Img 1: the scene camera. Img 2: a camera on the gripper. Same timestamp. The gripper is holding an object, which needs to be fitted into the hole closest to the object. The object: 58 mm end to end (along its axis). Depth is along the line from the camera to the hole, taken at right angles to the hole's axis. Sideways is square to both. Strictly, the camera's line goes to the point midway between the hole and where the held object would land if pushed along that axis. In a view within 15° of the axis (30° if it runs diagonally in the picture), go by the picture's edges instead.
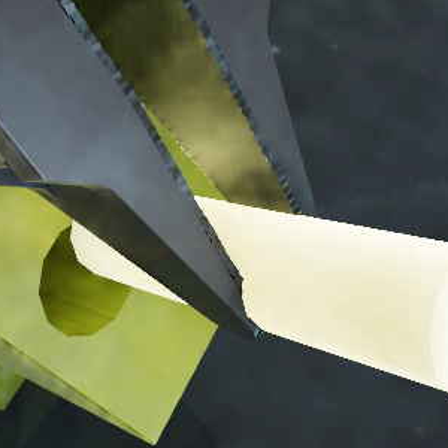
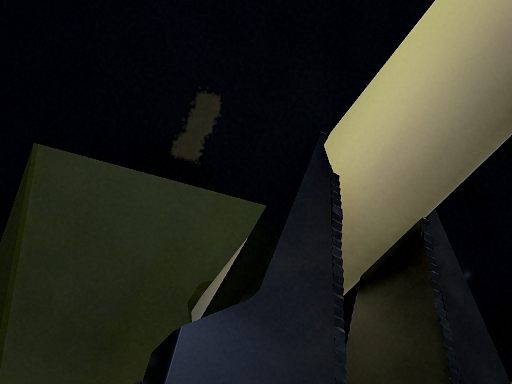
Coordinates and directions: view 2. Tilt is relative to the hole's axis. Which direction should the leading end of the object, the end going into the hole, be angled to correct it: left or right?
right
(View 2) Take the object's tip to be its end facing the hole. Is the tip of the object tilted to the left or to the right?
The tip is tilted to the left.
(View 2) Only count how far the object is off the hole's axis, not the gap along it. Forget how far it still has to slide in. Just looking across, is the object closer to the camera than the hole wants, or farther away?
closer
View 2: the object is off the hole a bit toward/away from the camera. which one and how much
toward, 10 mm
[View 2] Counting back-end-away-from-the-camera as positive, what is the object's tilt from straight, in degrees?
-3.6 degrees
